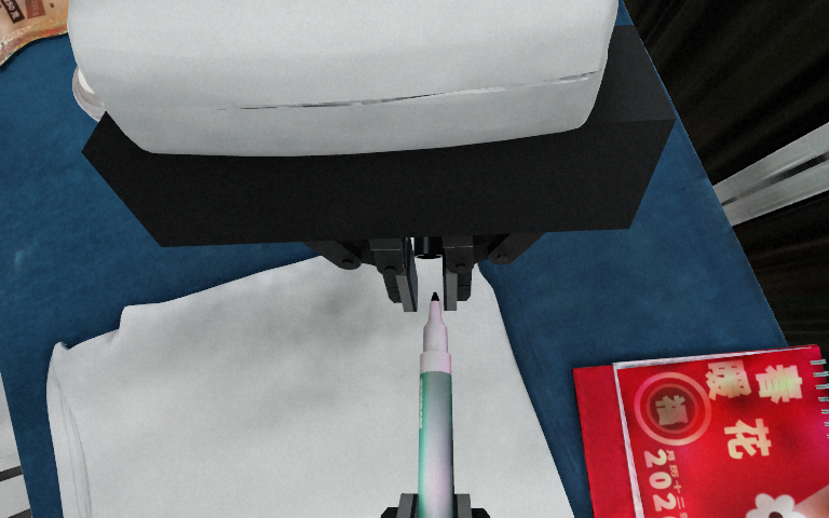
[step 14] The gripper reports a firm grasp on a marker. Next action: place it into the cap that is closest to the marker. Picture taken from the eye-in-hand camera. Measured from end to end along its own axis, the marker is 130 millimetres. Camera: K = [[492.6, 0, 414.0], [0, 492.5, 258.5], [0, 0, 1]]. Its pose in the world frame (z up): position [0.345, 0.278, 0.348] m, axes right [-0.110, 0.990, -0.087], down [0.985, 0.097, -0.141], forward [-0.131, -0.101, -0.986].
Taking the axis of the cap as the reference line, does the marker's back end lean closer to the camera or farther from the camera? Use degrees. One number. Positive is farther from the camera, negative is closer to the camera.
-23

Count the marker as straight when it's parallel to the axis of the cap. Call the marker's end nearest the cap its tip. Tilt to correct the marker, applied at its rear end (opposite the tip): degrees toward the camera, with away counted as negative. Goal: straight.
-23°

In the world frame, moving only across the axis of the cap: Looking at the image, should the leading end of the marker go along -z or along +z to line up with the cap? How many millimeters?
Hard to tell from this view: probably between 7.0 mm -z and 6.0 mm +z. A closer look or another angle would help.

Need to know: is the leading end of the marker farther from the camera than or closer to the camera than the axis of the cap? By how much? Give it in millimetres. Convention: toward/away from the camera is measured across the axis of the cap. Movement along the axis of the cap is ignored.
Unclear from this view: probably between 13.0 mm closer and 1.0 mm farther. I'd look again from closer, or from another side.

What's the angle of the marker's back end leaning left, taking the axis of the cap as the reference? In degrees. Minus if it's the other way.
1

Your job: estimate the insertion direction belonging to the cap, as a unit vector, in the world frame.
[-0.99, -0.13, -0.02]

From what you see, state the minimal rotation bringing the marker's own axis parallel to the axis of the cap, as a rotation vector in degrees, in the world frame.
[-3, 23, 0]

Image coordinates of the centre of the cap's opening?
(429, 256)

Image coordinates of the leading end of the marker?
(435, 292)

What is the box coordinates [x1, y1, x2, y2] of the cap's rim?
[417, 254, 440, 258]

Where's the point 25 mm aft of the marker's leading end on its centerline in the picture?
(435, 338)

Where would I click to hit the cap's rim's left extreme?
(417, 257)

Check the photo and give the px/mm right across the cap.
1.9

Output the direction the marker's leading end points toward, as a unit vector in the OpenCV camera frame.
[0.02, -0.84, 0.54]

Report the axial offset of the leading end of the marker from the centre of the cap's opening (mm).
19.0

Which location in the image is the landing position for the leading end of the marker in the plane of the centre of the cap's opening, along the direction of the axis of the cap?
(434, 255)
